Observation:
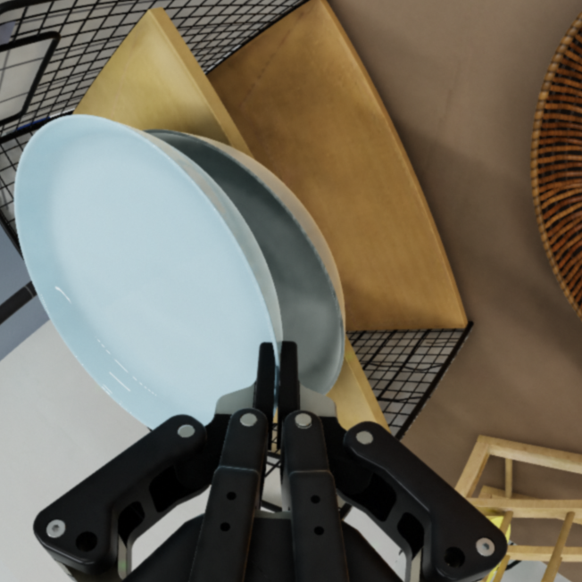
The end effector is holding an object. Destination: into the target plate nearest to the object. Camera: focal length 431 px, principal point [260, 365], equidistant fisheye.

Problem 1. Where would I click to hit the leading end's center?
[148, 284]
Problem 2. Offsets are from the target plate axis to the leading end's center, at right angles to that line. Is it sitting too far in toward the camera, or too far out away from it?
Too far in toward the camera
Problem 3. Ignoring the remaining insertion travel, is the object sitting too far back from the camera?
No.
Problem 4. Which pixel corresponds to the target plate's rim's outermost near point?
[295, 223]
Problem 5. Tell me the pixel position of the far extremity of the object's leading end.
[101, 328]
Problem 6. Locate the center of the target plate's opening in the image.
[198, 286]
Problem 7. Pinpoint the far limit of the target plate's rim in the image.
[148, 321]
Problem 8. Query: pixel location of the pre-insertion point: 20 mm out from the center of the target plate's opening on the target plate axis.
[173, 307]
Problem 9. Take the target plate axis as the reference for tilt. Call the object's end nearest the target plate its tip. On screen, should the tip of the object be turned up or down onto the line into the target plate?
up
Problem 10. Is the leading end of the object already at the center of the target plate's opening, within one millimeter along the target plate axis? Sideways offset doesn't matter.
no
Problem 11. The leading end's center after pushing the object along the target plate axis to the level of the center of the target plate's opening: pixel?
[186, 256]
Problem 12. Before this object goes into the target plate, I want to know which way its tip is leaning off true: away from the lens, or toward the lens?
Away from the lens
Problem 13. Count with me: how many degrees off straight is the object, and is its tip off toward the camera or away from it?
8 degrees, away from the camera.
